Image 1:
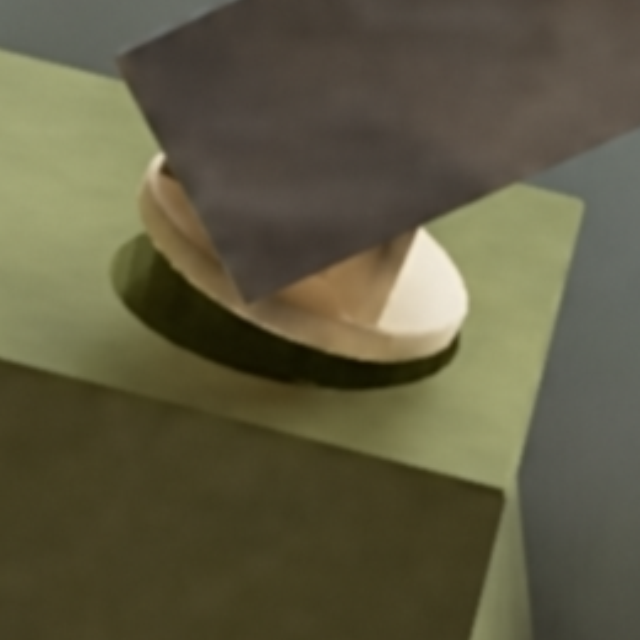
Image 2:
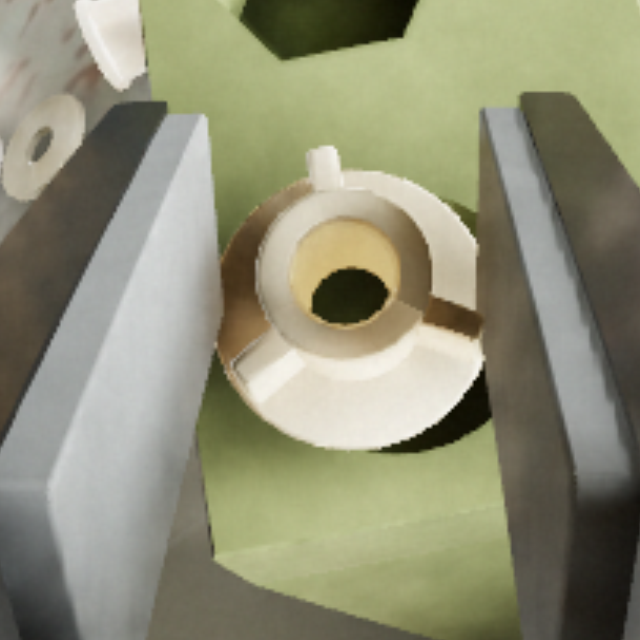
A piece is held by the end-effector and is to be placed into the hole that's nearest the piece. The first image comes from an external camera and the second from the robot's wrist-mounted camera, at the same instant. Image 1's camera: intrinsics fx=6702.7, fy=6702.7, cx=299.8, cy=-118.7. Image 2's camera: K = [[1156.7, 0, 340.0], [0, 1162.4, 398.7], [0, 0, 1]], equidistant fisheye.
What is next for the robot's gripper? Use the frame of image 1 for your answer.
Swing the piece's tail end 11 deg left, pivoting on its leading end. Move the piece 4 mm away from the camera. Then push it straight in.
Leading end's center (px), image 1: (295, 264)
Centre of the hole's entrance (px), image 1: (285, 303)
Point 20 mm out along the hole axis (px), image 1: (346, 45)
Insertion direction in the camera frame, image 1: [-0.21, 0.91, 0.36]
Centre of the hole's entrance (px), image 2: (397, 317)
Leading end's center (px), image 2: (352, 310)
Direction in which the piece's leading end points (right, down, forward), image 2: [0.04, 0.07, 1.00]
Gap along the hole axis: 5 mm
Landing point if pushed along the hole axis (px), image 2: (356, 328)
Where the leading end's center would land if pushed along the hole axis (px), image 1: (280, 326)
